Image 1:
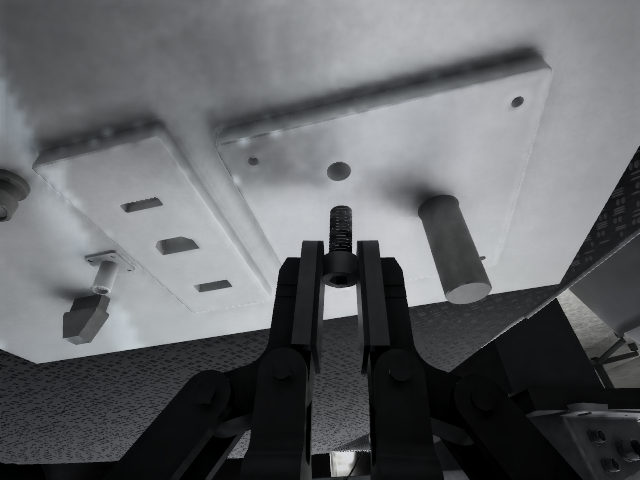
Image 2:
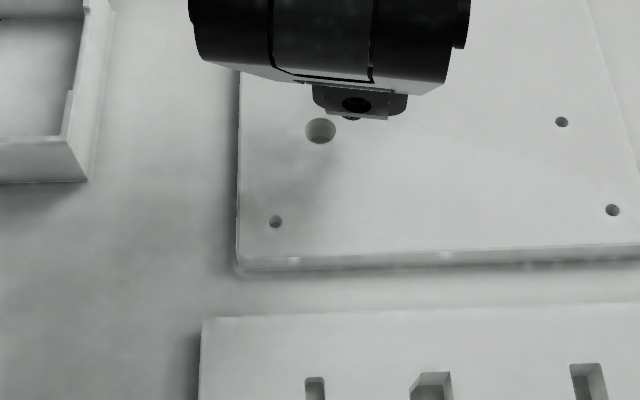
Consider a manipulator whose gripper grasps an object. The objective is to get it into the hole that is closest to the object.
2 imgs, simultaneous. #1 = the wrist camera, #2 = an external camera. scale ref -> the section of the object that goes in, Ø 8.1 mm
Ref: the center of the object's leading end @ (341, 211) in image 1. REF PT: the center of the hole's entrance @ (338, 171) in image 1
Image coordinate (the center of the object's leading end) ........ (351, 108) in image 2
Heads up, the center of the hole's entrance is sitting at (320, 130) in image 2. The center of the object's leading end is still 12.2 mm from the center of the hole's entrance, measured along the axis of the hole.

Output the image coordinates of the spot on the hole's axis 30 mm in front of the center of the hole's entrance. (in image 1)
(346, 233)
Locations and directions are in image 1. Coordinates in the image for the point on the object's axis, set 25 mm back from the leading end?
(340, 271)
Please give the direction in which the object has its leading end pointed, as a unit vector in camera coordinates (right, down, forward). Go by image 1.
[0.04, -0.85, 0.52]
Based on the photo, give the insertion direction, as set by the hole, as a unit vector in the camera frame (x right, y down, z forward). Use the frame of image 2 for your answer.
[0.00, 0.50, 0.87]
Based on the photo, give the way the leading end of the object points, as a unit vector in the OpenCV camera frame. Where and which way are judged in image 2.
[-0.11, 0.39, 0.91]
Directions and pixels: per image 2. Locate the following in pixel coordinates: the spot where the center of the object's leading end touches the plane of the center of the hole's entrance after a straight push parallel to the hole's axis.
(350, 134)
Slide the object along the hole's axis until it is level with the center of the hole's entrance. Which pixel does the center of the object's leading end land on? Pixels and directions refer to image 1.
(338, 188)
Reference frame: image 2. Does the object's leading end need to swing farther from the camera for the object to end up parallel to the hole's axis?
no
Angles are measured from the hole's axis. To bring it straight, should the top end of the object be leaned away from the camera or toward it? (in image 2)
Lean it 7 degrees away from the camera.
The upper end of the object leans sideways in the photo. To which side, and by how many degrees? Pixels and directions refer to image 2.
Right, 6°
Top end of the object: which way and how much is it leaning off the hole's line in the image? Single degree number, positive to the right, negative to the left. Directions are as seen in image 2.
6°
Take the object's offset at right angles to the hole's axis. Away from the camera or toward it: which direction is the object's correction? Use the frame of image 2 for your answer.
Away from the camera.
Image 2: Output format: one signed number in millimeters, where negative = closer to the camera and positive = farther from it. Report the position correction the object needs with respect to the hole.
1.1
